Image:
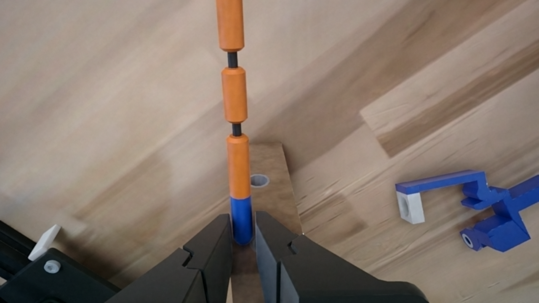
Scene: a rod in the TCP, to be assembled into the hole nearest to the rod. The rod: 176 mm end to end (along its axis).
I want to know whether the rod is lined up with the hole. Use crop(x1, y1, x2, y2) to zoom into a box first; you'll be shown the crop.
crop(190, 180, 300, 290)
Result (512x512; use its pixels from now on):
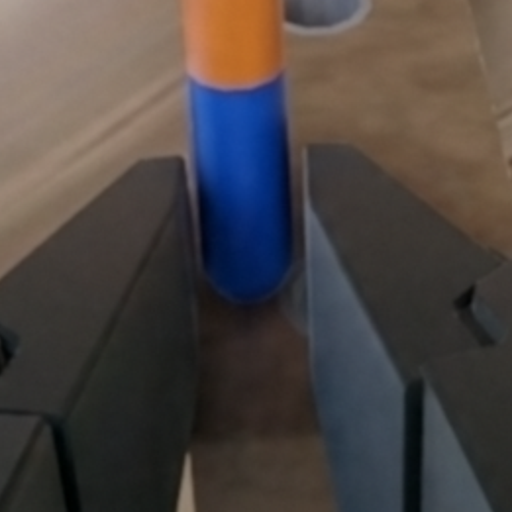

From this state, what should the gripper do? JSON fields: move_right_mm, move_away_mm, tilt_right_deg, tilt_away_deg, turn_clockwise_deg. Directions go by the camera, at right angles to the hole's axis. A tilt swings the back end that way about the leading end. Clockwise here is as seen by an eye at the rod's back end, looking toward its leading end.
{"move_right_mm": 8.6, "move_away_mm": 0.2, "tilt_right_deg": 0, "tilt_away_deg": -5, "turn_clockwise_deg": 0}
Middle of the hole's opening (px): (347, 293)
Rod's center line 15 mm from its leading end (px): (241, 152)
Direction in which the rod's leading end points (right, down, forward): [0.02, 0.90, 0.44]

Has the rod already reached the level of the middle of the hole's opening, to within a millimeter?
Yes
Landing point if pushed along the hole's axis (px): (250, 299)
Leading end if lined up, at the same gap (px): (347, 286)
